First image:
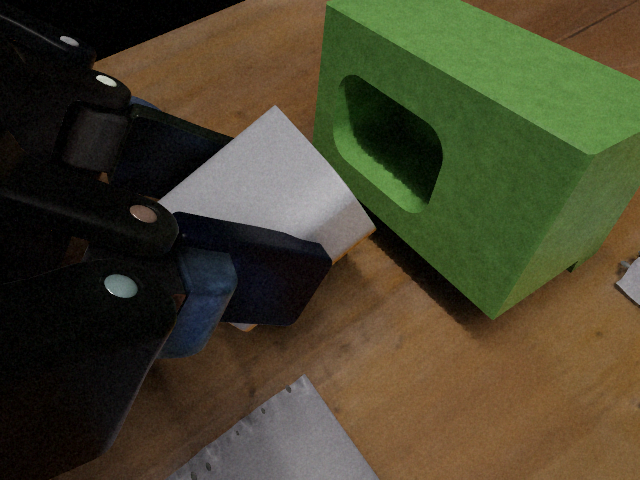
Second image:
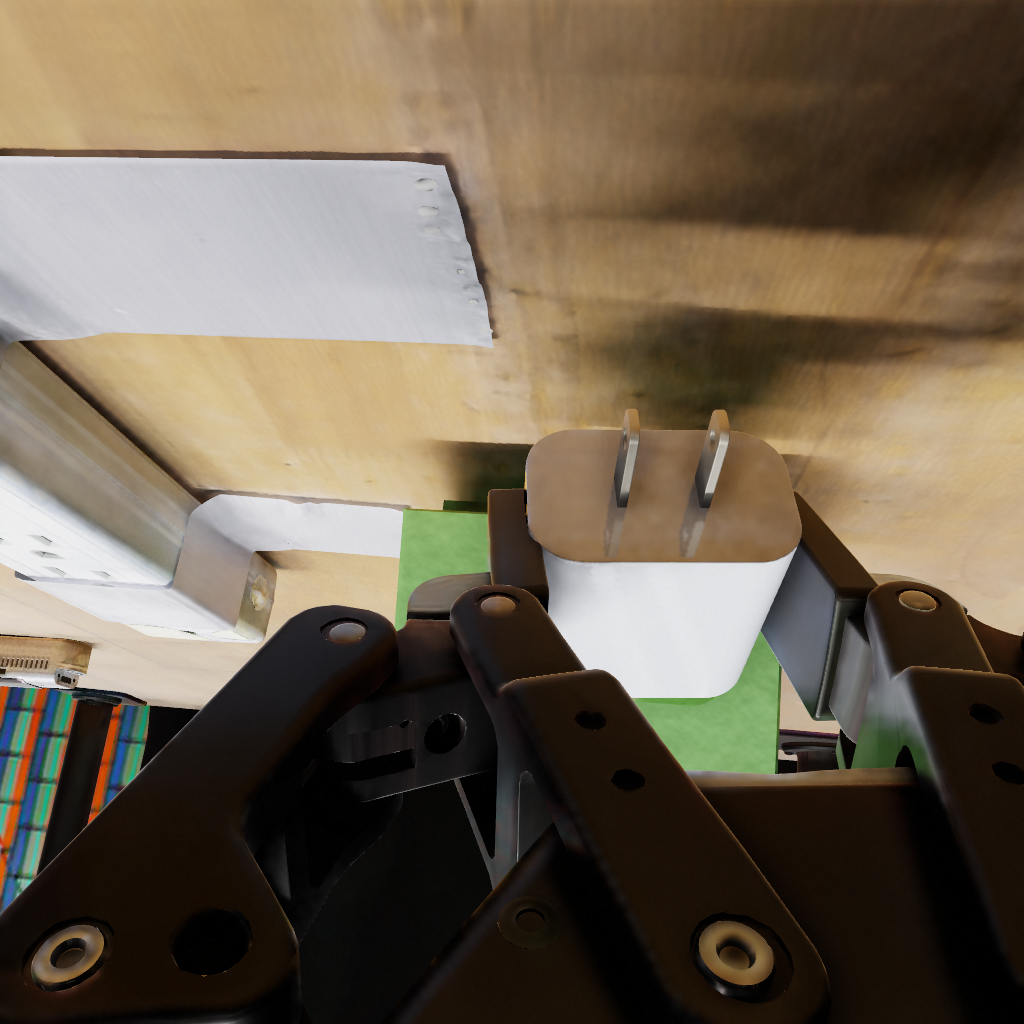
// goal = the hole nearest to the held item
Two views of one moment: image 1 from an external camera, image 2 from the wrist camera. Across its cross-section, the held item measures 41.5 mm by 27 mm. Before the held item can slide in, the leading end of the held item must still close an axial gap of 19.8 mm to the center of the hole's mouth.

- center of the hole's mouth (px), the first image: (380,143)
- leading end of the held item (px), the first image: (324,165)
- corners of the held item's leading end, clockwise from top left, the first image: (267,95), (342,177), (384,239), (312,157)
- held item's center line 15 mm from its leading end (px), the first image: (279,201)
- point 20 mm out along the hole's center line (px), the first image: (323,163)
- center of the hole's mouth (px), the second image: (629,633)
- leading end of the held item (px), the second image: (627,633)
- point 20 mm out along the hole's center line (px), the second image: (628,636)
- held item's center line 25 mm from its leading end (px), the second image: (646,555)
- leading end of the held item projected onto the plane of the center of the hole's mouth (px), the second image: (628,631)
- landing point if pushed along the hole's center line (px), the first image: (381,145)
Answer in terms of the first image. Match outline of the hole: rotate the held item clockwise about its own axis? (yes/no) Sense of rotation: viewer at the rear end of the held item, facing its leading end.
yes
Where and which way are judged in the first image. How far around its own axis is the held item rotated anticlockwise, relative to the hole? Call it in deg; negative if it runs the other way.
+6
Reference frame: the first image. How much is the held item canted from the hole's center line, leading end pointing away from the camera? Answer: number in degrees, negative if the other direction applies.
-29
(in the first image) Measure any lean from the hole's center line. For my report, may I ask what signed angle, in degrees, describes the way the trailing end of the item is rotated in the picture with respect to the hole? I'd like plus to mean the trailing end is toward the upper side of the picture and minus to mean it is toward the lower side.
-20°
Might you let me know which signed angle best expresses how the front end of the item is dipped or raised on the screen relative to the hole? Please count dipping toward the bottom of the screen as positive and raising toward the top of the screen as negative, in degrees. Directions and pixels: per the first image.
-20°
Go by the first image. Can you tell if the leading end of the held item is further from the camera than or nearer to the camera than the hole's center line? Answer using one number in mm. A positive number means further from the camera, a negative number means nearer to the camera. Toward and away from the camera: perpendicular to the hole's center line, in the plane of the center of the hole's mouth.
0
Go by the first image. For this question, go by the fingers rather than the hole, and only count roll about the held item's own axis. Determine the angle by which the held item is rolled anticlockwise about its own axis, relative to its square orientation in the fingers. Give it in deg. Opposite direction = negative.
-2
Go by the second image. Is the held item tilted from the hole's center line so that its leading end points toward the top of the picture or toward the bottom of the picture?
down
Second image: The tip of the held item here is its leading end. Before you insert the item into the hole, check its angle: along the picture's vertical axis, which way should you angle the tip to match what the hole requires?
Up
